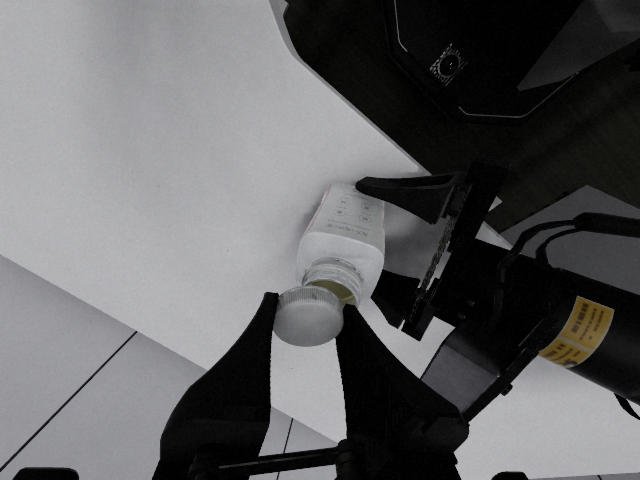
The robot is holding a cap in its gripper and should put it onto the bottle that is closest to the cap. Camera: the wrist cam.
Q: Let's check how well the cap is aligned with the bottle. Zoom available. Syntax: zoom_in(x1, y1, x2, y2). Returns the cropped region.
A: zoom_in(230, 200, 390, 360)
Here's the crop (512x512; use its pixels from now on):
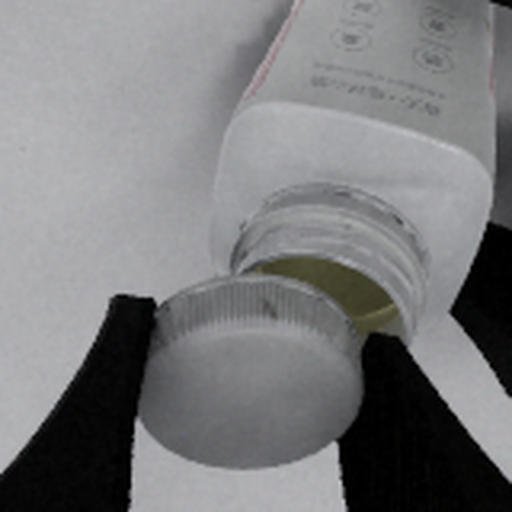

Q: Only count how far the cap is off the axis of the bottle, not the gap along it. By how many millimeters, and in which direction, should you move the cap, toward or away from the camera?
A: 2.9 mm toward the camera

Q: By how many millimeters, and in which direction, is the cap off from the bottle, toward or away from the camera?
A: 2.9 mm away from the camera

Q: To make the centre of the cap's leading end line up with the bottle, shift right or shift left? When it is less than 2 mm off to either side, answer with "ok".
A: Right

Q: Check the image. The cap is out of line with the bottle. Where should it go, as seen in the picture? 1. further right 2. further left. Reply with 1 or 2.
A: 1

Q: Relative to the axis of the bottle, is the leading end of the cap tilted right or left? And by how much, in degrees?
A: 15° left

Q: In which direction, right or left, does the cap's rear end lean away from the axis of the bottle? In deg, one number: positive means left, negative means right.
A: -15

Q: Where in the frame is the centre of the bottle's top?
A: (316,323)

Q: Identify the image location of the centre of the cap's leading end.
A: (248,352)

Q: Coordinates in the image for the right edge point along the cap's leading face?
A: (354,361)

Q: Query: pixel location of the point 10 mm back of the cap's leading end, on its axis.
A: (249,399)

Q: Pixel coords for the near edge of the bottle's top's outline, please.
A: (338,256)

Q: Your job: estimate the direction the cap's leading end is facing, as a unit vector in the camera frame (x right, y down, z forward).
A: [-0.06, -0.55, 0.83]

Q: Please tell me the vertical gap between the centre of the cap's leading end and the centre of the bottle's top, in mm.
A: 8.6

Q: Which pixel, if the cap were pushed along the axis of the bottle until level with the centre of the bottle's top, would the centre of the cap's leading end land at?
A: (260,317)
